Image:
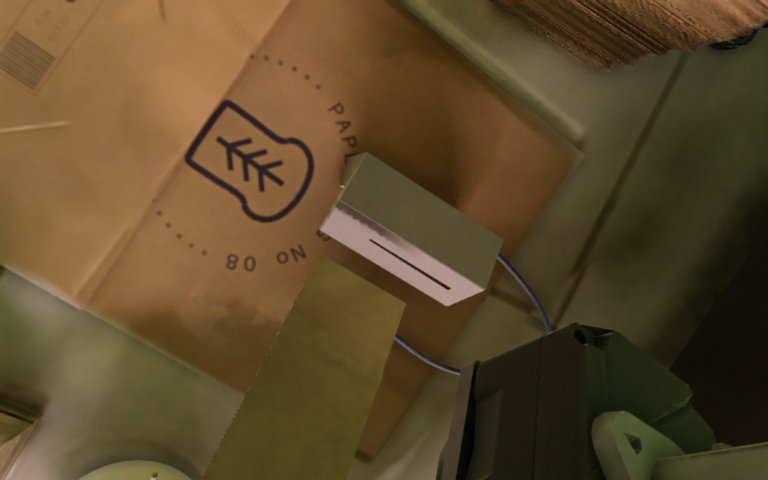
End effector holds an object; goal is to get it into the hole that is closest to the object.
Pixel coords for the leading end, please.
(363, 279)
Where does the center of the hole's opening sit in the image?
(410, 265)
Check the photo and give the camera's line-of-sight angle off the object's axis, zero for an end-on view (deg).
53°
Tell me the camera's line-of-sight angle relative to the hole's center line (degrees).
64°
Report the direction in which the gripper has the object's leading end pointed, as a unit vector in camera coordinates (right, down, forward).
[0.28, -0.68, 0.68]
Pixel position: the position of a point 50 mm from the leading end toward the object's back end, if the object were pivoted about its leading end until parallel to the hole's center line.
(310, 383)
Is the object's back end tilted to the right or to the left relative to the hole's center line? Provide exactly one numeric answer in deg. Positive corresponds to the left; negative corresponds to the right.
-4
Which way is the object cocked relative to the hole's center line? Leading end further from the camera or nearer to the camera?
Further
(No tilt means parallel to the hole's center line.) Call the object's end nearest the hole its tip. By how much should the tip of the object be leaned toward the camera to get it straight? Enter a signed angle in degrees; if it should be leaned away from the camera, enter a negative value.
15°
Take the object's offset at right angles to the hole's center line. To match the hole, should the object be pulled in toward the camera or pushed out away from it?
Pushed out
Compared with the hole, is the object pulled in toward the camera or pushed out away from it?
Pulled in
